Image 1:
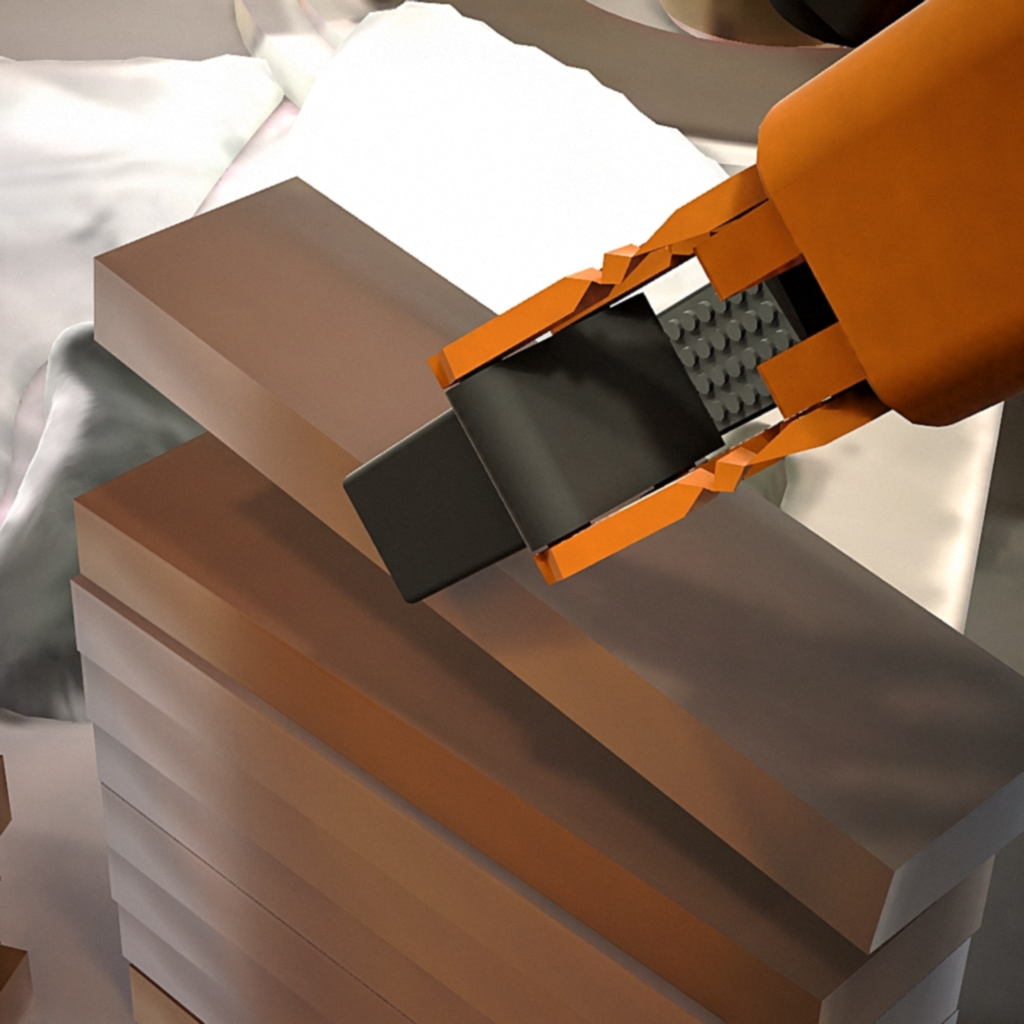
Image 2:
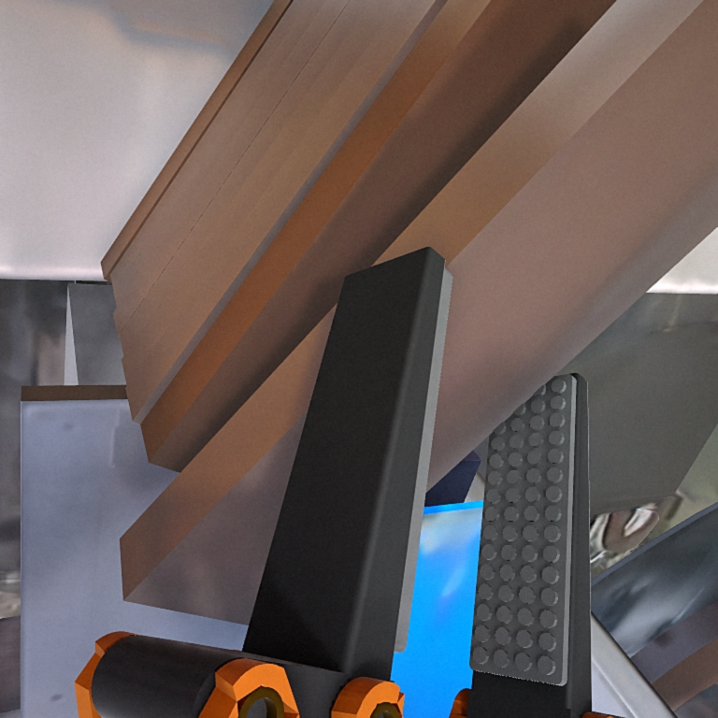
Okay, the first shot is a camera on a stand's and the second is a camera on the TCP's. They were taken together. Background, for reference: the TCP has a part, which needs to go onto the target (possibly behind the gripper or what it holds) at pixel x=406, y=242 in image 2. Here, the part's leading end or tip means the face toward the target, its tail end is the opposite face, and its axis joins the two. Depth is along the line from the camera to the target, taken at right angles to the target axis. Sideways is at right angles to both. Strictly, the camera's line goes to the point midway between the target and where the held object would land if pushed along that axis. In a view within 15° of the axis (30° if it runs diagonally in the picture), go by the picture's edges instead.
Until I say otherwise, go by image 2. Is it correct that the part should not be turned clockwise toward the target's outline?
Yes
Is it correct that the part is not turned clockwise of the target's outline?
No
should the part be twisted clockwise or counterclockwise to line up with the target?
counterclockwise
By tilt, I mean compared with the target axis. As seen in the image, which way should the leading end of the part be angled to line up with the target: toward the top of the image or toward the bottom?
bottom
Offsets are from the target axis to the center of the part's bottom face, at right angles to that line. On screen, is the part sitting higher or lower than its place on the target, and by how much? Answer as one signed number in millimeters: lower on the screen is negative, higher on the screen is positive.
-10.8 mm
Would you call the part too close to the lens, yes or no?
Yes
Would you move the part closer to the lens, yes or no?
No
